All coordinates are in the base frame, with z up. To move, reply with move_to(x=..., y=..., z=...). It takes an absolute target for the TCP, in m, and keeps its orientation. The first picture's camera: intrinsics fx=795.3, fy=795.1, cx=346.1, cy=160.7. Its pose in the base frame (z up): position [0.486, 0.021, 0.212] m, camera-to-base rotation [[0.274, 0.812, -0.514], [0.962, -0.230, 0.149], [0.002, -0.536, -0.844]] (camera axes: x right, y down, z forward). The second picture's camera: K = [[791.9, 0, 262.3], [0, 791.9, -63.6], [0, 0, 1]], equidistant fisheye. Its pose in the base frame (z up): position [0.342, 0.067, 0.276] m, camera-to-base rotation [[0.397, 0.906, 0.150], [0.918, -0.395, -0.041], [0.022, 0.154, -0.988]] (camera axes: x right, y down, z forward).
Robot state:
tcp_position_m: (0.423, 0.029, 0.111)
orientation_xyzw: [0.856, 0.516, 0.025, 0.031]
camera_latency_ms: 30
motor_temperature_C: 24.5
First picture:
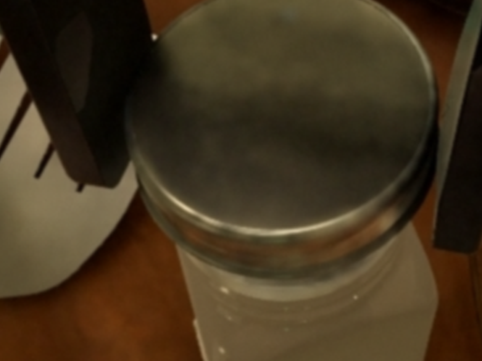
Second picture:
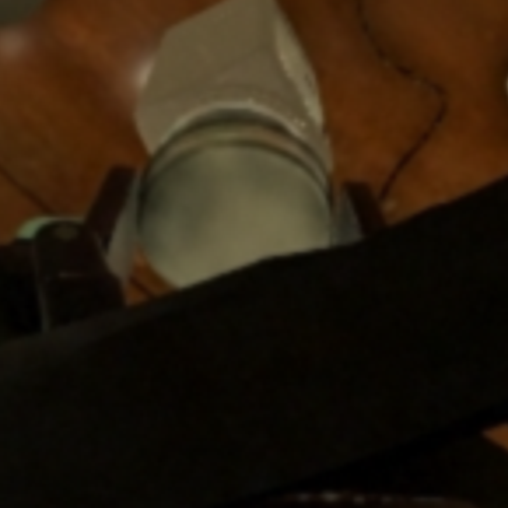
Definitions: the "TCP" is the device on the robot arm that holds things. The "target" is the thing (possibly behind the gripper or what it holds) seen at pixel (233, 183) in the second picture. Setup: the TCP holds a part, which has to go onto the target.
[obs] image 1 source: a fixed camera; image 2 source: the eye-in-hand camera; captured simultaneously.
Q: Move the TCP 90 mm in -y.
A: move_to(x=0.423, y=-0.061, z=0.111)
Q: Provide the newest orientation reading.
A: [0.856, 0.516, 0.025, 0.031]
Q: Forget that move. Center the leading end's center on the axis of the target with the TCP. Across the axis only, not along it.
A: move_to(x=0.422, y=0.029, z=0.111)
